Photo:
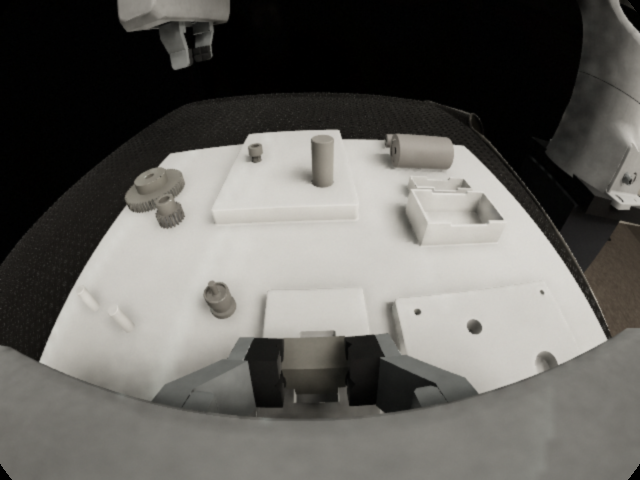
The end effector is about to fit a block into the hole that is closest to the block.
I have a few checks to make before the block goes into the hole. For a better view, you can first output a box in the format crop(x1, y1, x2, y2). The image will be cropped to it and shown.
crop(260, 330, 360, 430)
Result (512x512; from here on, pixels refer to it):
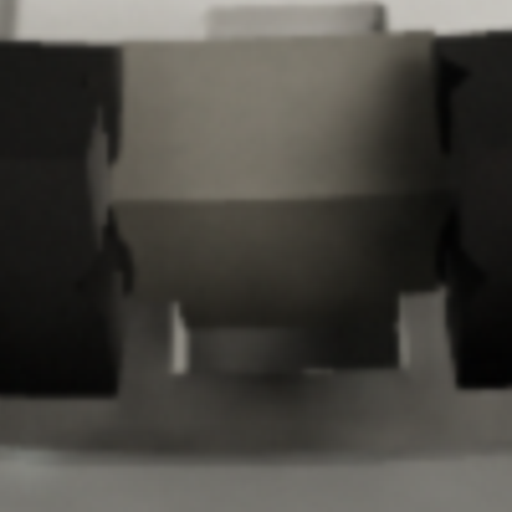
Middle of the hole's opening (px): (289, 313)
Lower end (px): (289, 281)
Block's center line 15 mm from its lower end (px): (283, 194)
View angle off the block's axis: 25 deg

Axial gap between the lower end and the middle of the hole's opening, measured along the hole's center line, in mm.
Hard to tell from nearly end-on: probably 2 to 15 mm. A look from the side would settle it.
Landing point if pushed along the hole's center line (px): (290, 295)

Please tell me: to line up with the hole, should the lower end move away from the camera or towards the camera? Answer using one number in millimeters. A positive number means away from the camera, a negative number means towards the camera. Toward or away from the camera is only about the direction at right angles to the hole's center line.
-1.5

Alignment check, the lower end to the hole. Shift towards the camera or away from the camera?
Towards

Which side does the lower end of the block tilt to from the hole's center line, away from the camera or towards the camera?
Towards

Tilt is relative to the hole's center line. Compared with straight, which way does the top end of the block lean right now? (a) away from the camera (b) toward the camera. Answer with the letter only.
a
